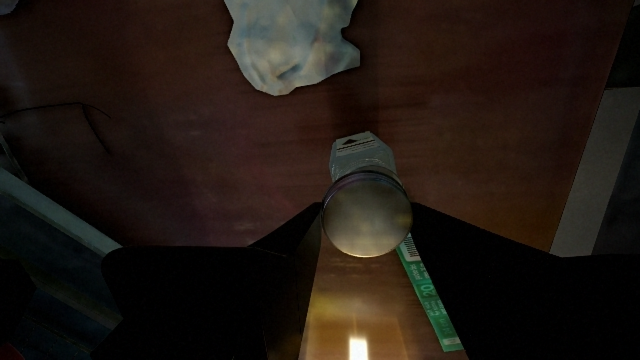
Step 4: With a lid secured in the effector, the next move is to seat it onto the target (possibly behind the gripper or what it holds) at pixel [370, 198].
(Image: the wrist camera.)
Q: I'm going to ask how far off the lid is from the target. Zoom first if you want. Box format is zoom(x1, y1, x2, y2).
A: zoom(300, 140, 470, 310)
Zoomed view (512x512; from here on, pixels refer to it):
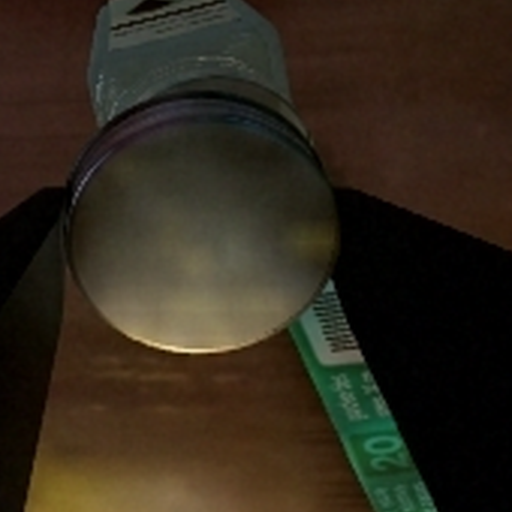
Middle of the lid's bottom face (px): [192, 212]
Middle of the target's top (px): [212, 175]
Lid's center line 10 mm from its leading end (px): [199, 243]
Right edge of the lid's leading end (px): [326, 180]
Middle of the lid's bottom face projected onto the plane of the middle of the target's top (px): [185, 180]
